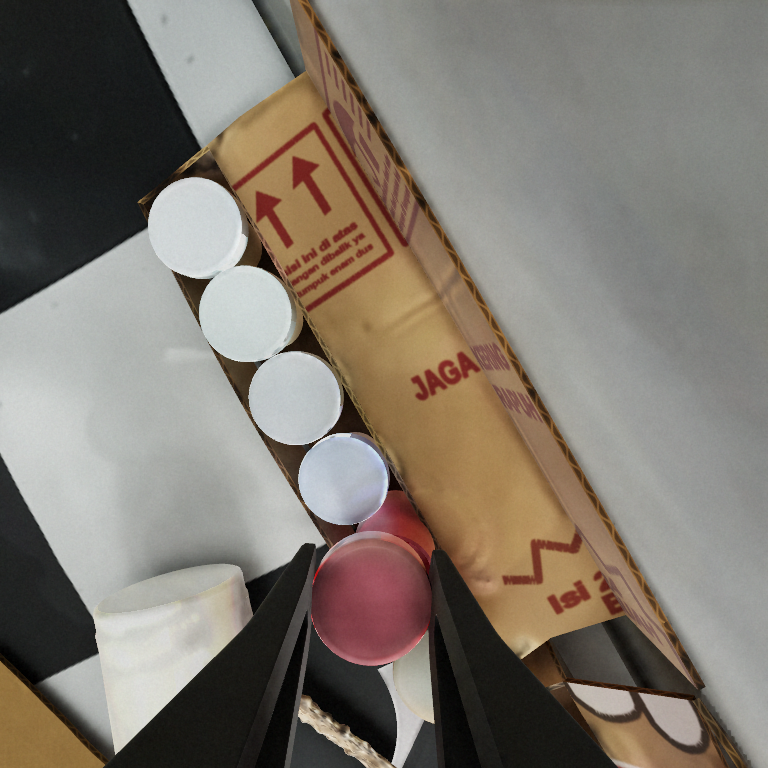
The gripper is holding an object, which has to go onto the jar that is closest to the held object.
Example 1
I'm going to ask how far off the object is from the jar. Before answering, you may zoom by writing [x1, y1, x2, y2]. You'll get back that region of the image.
[280, 500, 500, 720]
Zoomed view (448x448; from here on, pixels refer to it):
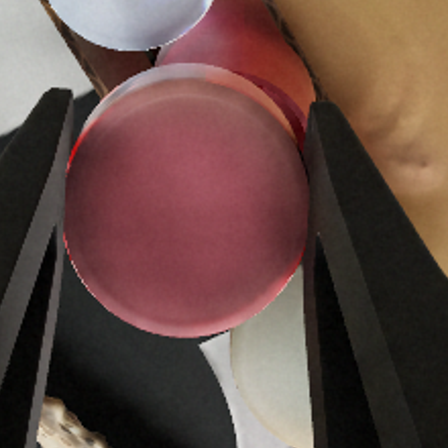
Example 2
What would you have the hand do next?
Swing the object's back end 3° left and 9° to the far side, pivoting on its leading end. Shift the object 4.7 mm right. Then slide it straight on.
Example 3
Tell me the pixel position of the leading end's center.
[186, 182]
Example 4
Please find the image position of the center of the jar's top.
[225, 160]
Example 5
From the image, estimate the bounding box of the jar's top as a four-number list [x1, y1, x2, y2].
[134, 71, 317, 249]
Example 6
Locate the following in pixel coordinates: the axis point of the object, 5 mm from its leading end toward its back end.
[186, 196]
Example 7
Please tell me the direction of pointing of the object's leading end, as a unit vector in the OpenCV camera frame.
[-0.02, 0.09, 1.00]
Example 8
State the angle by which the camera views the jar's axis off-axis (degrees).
26°
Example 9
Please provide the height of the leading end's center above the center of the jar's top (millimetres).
6.6 mm
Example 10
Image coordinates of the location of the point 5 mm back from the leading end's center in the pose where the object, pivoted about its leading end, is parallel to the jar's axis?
[183, 202]
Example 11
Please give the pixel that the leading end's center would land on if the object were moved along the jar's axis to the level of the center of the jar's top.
[190, 159]
